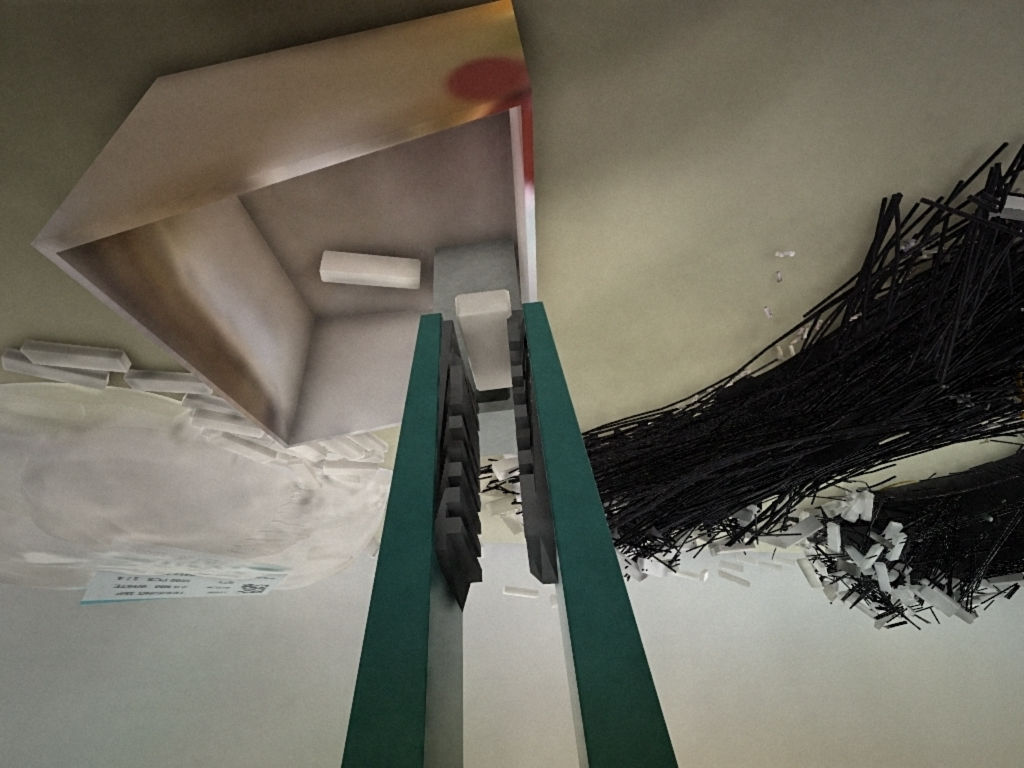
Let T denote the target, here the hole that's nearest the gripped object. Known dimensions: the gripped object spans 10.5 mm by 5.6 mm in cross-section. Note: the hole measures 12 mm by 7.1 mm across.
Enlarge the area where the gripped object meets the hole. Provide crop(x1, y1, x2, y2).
crop(440, 260, 630, 450)
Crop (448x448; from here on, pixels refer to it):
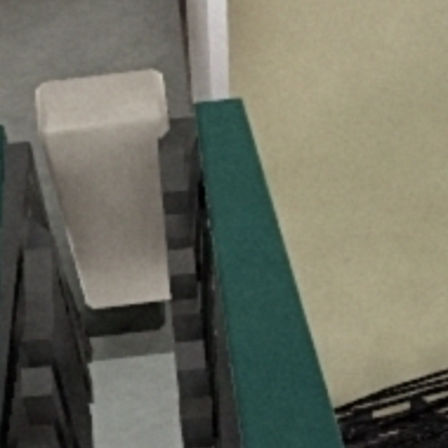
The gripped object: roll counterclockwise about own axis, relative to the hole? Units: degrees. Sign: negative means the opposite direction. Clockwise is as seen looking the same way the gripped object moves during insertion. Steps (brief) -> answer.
Across its leading end, its midline runs from [86, 289] to [182, 277]
Matched to the hole, that would run from [86, 288] to [182, 278]
So it's rolled about 1° counterclockwise
Answer: 1
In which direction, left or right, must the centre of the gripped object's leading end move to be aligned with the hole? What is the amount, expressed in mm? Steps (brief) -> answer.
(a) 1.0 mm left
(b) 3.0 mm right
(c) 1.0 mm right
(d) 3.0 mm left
Leading end at [134, 283], hole at [112, 308]
Gap along the axis ≈ 7.4 mm
Pushed straight in, it lands at [141, 318]
Its miss has a component of 25.9 px right
Scale that way ≈ 8.74 px/mm
Offset = 25.9 / 8.74 = 3.0 mm
Answer: d
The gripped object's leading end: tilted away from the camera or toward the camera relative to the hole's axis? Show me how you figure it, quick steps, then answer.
If it were straight, the gripped object would be seen about 33° from end-on
It's seen about 28° from end-on
Its tail end leans 33 - 28 = 5° toward the camera, so its leading end points away from the camera
Answer: away
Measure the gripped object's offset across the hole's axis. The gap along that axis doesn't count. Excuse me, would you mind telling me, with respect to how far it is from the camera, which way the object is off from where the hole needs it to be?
Too near the camera
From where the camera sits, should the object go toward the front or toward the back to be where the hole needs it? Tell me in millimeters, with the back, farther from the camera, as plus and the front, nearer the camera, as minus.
+2.1 mm
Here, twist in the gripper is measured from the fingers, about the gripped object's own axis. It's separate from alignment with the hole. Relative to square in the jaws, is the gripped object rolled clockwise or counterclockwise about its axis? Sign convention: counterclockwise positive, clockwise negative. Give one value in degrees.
1
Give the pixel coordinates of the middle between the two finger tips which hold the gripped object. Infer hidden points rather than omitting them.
[115, 222]
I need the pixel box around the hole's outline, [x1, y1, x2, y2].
[60, 277, 166, 340]
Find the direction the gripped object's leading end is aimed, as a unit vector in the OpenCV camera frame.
[0.05, 0.45, 0.89]
